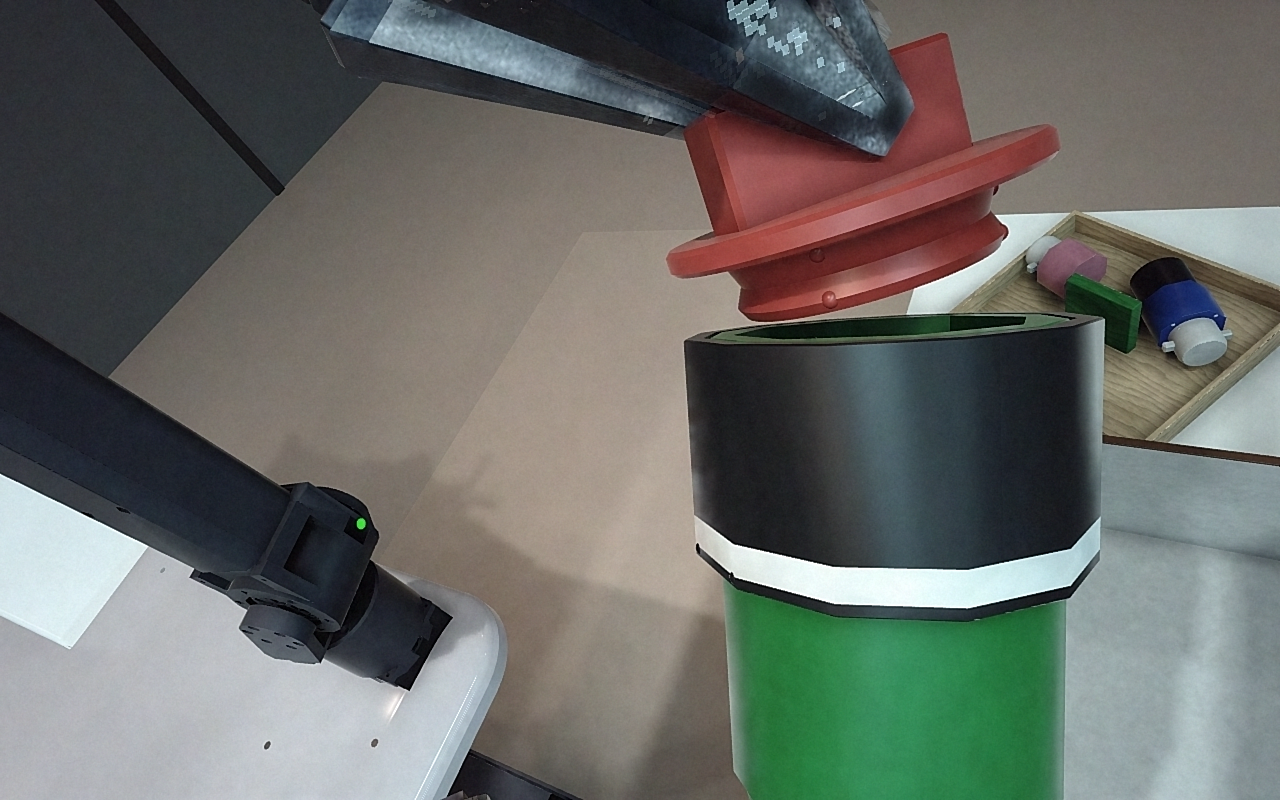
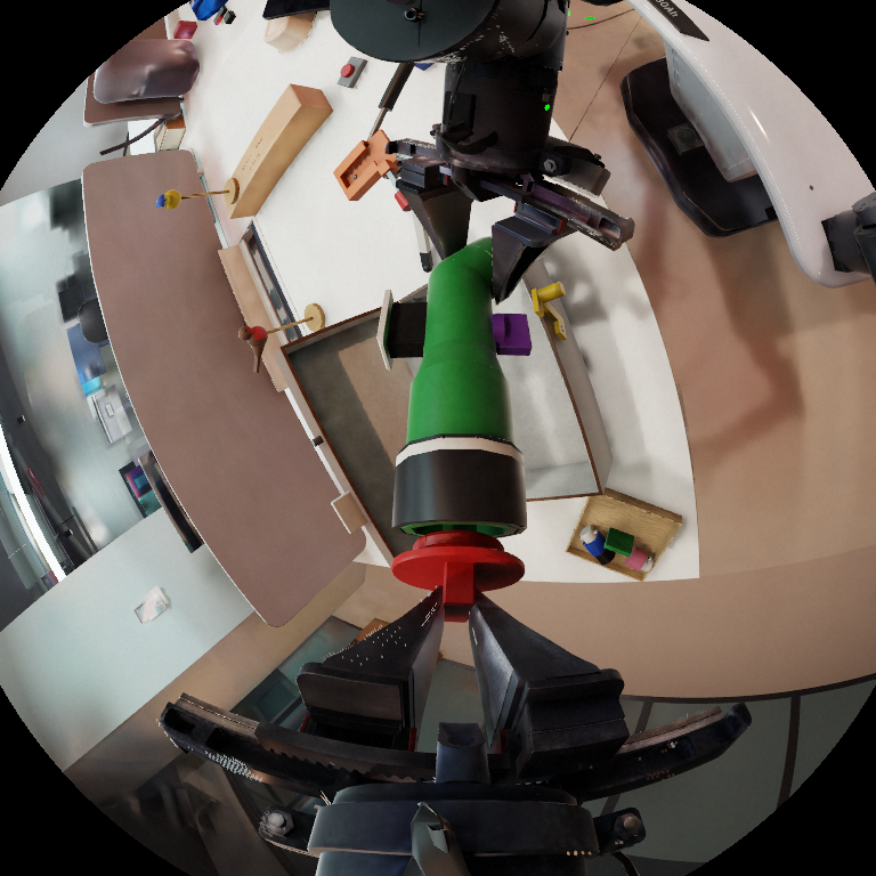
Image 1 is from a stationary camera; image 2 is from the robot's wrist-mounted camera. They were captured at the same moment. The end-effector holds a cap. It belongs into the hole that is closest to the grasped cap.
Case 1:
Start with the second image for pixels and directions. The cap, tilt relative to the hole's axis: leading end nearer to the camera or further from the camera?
Further

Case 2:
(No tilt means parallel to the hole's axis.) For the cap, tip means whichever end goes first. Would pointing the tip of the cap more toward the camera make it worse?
No

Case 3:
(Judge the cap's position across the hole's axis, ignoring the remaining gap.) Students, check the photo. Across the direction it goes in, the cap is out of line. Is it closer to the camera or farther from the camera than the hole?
Closer

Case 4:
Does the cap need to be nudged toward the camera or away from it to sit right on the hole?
Away from it

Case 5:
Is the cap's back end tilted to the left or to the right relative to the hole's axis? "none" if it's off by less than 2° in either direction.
none

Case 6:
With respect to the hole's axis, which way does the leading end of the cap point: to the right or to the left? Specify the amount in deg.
1° right
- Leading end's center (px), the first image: (866, 278)
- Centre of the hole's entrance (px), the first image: (877, 325)
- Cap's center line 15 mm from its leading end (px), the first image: (841, 185)
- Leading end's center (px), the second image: (458, 547)
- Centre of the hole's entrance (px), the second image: (459, 532)
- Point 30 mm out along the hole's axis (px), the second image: (458, 596)
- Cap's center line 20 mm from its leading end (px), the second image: (457, 590)
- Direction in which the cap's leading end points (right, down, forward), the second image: [0.05, -0.77, 0.64]
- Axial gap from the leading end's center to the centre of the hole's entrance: 7.6 mm
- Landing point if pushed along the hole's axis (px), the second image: (458, 531)
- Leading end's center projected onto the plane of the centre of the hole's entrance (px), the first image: (867, 326)

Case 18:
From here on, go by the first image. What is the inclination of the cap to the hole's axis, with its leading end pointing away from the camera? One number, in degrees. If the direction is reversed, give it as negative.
+10

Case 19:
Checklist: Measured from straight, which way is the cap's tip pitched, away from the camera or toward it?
The tip is pitched 10° away from the camera.

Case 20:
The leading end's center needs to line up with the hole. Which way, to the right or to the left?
Right
